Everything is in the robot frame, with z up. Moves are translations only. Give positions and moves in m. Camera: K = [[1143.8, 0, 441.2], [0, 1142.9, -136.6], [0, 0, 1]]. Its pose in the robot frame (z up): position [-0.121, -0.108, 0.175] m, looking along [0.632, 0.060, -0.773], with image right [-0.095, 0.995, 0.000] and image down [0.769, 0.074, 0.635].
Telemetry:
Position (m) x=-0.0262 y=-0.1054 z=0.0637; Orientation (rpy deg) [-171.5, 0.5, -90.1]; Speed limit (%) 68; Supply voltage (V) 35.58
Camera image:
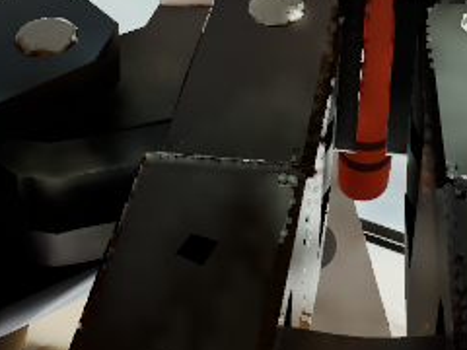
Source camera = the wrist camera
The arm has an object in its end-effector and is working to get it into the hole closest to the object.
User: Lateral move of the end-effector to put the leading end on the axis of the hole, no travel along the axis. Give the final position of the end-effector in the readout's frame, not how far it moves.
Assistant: x=-0.0262 y=-0.1135 z=0.0636
